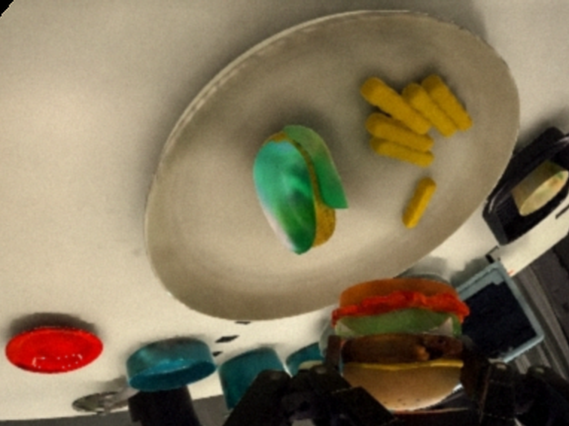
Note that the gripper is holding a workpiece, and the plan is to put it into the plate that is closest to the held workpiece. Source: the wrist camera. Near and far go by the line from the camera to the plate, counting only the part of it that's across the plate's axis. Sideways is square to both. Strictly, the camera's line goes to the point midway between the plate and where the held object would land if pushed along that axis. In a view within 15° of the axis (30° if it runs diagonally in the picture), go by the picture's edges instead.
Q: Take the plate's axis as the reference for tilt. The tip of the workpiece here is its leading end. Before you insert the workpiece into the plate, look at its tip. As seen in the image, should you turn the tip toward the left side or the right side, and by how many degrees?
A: The left side, 26 degrees

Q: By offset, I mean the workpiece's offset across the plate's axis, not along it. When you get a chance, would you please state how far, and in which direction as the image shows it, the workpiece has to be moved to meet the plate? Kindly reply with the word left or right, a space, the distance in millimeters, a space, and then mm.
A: right 6 mm

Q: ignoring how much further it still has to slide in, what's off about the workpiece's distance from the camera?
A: it's too far

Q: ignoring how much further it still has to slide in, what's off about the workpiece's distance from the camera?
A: it's too far

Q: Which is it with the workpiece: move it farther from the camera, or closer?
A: Move it closer to the camera, 9 mm.
